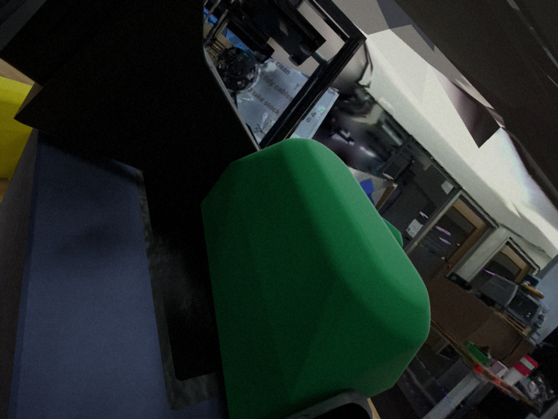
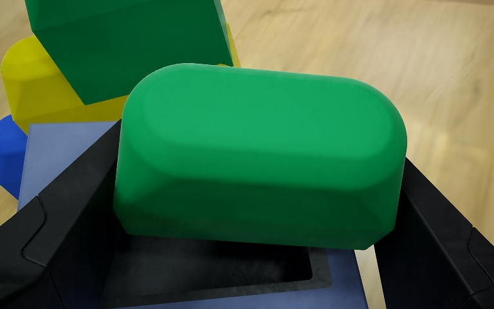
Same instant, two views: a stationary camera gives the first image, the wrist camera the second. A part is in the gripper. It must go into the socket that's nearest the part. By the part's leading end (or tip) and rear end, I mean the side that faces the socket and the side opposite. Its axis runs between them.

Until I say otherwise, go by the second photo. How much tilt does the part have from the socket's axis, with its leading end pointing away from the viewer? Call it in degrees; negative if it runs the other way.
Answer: 5.4

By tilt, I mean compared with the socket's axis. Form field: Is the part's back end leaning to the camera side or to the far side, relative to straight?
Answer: The back end leans 5.4° to the camera side.
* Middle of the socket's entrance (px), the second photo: (190, 231)
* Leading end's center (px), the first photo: (260, 294)

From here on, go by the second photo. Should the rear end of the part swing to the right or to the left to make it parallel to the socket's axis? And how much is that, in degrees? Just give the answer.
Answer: Right, 1.1 degrees

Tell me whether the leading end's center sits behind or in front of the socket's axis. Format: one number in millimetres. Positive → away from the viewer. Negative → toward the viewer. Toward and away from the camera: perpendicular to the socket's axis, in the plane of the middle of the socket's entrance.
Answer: 12

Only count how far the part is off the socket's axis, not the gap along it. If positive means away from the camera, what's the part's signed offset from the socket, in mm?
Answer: +12 mm
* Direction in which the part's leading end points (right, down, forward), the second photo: [-0.09, 0.43, 0.90]
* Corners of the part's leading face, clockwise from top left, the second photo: (142, 126), (360, 144), (368, 250), (124, 234)
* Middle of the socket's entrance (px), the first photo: (205, 258)

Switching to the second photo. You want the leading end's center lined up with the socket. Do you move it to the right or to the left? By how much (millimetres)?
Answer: Left, 14 mm

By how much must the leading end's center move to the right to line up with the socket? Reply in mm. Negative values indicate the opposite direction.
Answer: -14
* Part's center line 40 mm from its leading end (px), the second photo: (270, 112)
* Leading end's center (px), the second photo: (251, 186)
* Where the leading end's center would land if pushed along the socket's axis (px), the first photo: (240, 308)
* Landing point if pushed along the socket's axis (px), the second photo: (247, 200)

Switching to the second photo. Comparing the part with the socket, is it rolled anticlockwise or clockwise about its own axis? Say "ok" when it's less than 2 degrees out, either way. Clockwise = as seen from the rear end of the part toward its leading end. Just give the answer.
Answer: Clockwise

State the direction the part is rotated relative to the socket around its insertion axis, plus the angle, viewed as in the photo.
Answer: clockwise, 9.0°
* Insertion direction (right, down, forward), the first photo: [-0.67, 0.60, 0.44]
